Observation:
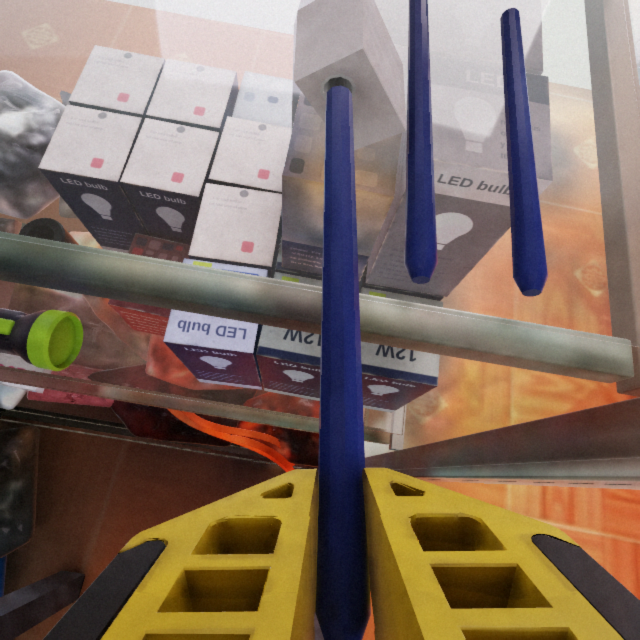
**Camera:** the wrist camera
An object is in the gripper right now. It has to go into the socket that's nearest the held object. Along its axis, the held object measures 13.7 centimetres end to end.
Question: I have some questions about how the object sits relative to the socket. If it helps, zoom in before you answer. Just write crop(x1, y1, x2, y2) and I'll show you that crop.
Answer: crop(170, 0, 380, 210)
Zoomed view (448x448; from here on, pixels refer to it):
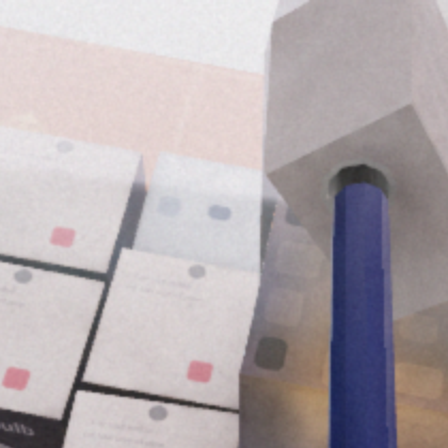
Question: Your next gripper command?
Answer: Shift the object 6.2 mm away from the viewer. Then push it straight in.
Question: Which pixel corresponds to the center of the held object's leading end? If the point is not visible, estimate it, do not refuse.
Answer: (360, 206)
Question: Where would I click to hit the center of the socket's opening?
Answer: (358, 191)
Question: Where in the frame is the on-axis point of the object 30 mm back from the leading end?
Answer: (361, 383)
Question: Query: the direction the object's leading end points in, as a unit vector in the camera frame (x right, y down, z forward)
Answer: [0.01, -0.94, 0.35]
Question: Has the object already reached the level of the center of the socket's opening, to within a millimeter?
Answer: no
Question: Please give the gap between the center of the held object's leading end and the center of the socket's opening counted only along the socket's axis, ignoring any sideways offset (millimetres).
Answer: 9.5 mm
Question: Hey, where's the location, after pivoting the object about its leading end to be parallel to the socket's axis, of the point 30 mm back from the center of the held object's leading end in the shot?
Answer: (358, 385)
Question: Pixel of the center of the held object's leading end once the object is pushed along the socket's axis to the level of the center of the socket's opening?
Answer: (360, 155)
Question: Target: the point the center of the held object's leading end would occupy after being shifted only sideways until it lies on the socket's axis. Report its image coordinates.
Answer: (358, 241)
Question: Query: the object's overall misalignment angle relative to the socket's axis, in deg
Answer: 1 degree
